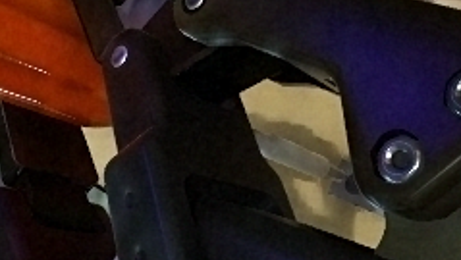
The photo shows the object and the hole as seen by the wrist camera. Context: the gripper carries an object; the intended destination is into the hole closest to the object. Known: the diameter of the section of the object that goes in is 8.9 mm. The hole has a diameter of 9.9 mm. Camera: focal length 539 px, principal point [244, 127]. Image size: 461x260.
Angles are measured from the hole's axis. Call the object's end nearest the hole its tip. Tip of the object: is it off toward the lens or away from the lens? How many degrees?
Toward the lens, 8°

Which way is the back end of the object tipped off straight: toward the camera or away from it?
The back end is tipped away from the camera.

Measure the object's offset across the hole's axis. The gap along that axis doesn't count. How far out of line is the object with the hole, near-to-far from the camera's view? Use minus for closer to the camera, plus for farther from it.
-2.2 mm

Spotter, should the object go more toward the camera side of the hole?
No

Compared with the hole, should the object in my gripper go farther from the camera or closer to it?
It should go farther from the camera.
